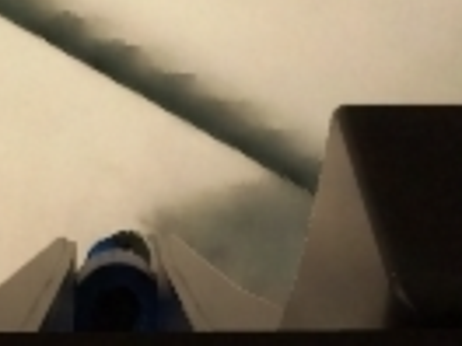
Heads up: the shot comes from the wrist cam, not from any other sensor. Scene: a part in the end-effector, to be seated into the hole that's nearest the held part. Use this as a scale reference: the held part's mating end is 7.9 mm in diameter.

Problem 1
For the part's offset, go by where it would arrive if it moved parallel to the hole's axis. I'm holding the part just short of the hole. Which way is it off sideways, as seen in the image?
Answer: Left.

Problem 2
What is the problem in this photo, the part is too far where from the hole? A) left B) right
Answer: A

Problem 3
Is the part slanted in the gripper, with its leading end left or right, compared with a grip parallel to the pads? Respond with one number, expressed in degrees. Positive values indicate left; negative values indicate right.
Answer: 2

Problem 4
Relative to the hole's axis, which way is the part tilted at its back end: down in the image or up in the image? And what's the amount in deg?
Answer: down, 11 deg

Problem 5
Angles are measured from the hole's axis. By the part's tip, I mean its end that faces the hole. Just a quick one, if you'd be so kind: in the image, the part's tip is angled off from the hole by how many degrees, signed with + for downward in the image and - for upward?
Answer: -11°
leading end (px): (110, 265)
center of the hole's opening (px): (127, 263)
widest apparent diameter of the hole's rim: 65 px
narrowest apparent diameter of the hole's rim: 58 px
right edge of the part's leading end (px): (137, 265)
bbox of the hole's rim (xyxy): [98, 231, 155, 296]
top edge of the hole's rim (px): (127, 230)
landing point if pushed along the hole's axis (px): (110, 264)
